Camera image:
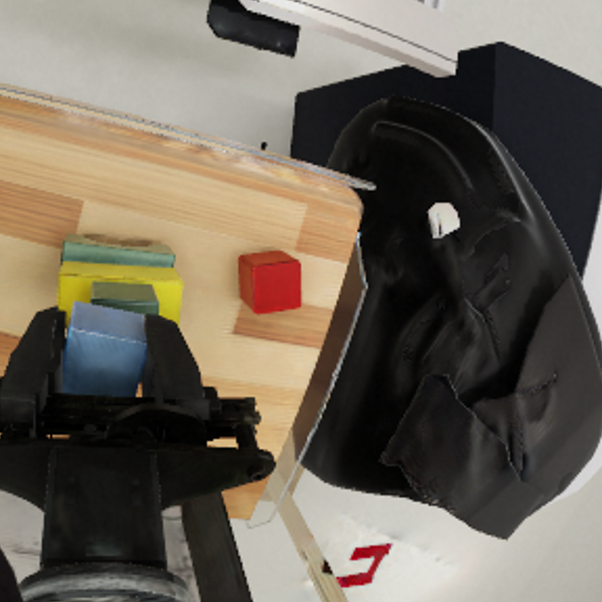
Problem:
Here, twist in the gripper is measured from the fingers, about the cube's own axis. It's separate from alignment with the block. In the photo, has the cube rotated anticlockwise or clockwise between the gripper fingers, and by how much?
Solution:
It has rotated 9° clockwise between the fingers.

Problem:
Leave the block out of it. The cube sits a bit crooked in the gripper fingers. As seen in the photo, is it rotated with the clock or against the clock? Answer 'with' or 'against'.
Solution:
with

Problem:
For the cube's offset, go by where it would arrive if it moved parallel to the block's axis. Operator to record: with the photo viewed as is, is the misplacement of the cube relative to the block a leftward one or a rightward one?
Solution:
Leftward

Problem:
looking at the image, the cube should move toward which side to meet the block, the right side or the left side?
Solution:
the right side

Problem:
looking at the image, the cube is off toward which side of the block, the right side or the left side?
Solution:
the left side

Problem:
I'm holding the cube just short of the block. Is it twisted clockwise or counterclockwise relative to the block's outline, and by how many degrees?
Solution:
Clockwise, 9 degrees.

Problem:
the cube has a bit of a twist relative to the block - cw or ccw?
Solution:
cw

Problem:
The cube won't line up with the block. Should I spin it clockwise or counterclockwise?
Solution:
Spin it 9° counterclockwise.
